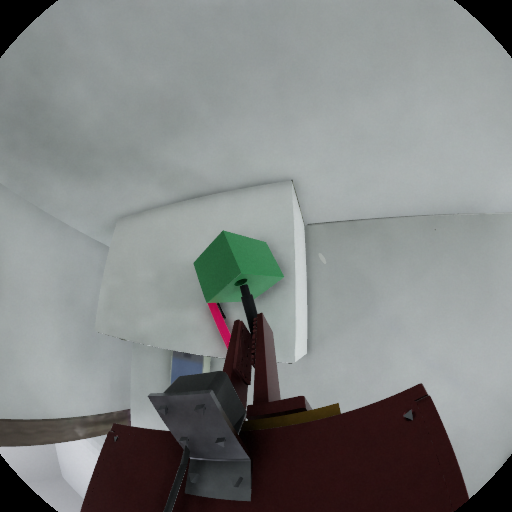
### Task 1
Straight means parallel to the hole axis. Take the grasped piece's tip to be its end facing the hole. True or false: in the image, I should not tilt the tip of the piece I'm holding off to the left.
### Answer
False

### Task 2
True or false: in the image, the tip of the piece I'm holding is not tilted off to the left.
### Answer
True
